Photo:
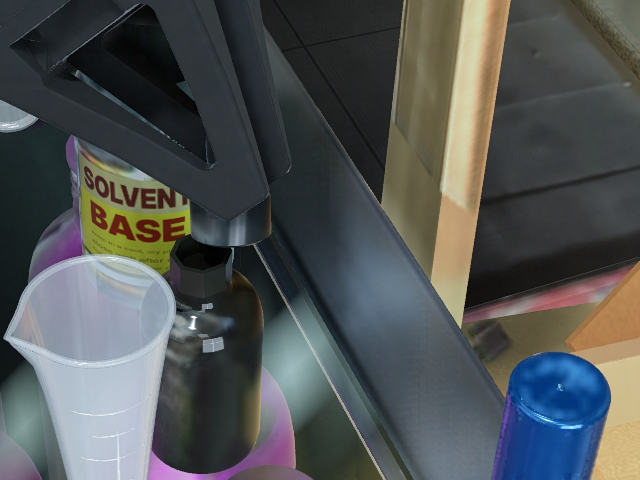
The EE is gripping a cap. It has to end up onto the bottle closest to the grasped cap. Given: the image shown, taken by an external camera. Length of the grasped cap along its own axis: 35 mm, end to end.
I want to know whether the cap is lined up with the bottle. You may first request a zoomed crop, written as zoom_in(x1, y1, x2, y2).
zoom_in(120, 130, 330, 340)
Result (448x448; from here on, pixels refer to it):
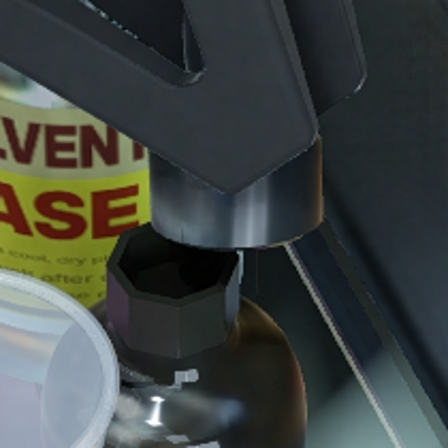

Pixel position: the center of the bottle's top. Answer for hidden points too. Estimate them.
[173, 260]

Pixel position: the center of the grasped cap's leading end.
[237, 225]

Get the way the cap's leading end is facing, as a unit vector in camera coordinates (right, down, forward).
[0.01, 0.94, 0.34]

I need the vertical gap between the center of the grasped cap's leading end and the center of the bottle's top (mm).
5.9

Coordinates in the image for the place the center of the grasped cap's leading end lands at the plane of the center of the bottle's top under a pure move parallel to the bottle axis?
[237, 259]

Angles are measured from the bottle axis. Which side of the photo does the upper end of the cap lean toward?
The left.

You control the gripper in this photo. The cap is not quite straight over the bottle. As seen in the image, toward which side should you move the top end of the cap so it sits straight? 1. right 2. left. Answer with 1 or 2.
1

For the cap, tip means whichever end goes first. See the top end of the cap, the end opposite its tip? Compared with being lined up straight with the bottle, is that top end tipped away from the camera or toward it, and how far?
Away from the camera, 23.0 degrees.

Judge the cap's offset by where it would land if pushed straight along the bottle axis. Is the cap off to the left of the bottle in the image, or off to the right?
It's off to the right.

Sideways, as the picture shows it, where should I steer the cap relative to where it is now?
Further left
